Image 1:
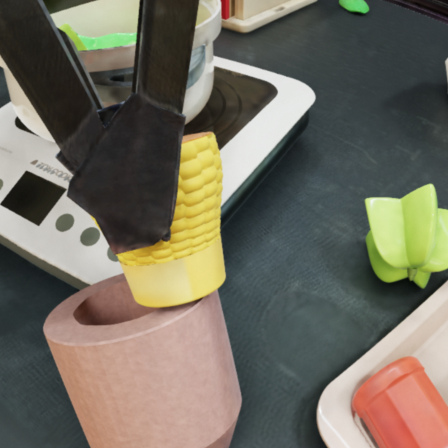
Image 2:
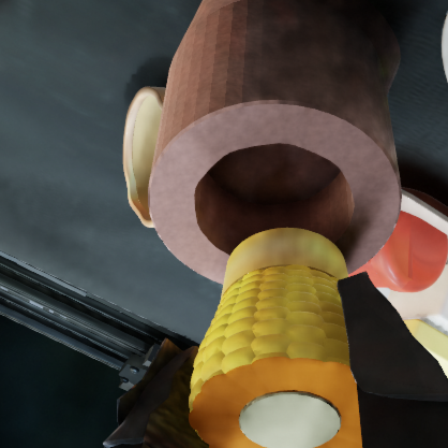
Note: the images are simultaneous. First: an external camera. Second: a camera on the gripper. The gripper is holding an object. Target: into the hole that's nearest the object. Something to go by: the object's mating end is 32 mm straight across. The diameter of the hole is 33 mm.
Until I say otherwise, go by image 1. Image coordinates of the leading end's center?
[180, 287]

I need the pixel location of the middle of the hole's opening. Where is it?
[127, 298]

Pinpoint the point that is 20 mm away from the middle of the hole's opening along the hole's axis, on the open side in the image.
[106, 234]

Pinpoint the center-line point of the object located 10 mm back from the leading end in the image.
[171, 253]

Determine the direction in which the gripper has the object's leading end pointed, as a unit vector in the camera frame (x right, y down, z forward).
[0.28, 0.92, 0.27]

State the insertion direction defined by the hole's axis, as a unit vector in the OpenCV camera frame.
[0.29, 0.91, 0.28]

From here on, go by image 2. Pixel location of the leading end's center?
[285, 269]

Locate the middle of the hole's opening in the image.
[273, 208]

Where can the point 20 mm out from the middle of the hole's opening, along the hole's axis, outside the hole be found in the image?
[272, 278]

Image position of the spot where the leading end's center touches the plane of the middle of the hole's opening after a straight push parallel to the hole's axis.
[285, 265]

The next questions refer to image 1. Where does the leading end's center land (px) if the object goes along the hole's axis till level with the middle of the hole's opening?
[181, 291]

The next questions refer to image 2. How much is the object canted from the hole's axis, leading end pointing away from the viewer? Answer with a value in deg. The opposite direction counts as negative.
0

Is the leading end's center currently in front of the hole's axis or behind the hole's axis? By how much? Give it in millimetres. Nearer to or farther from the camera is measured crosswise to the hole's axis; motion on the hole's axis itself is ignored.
17 mm behind
